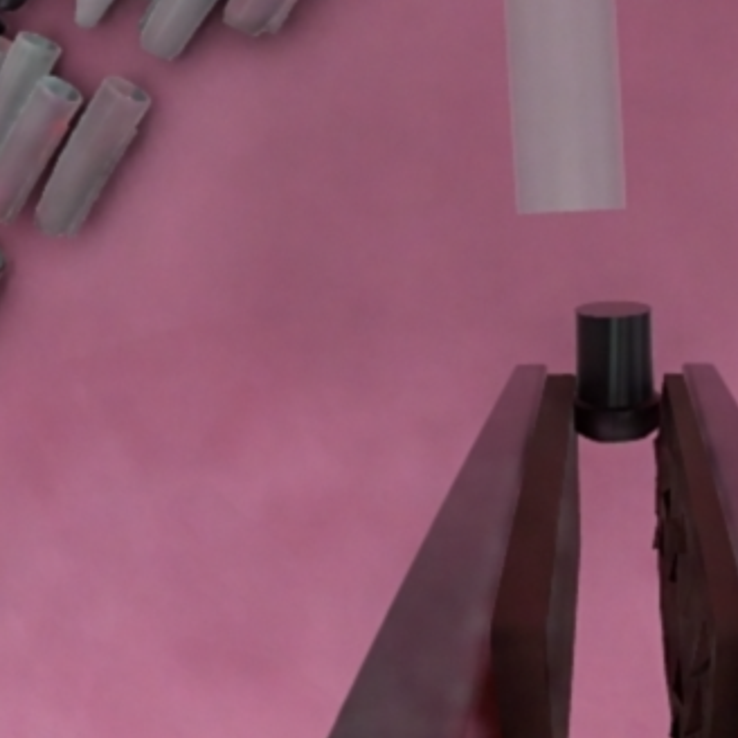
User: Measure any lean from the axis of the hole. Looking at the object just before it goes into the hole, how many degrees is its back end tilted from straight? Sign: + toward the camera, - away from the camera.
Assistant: -3.7°

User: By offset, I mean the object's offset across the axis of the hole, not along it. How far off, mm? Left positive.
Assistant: -3.3 mm

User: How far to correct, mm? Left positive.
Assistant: 3.3 mm
